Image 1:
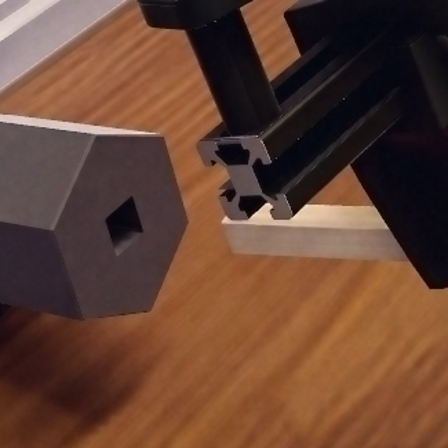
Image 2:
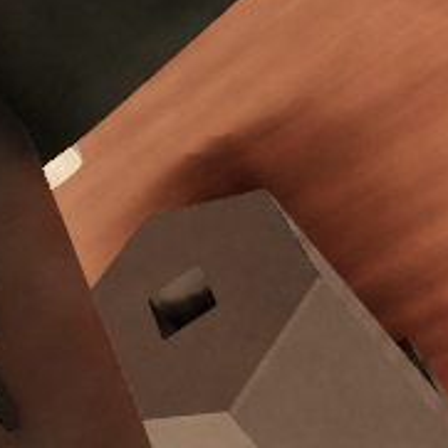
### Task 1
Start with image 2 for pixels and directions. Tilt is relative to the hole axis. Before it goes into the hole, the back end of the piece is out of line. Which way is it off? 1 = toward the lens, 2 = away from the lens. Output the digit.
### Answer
1
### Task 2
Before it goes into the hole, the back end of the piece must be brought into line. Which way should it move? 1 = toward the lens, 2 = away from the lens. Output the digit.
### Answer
2
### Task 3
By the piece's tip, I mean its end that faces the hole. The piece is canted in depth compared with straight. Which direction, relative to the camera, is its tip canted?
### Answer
Away from the camera
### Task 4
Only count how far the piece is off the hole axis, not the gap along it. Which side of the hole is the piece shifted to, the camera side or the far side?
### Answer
The camera side, 4 mm.
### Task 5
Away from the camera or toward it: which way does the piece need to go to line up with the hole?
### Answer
away
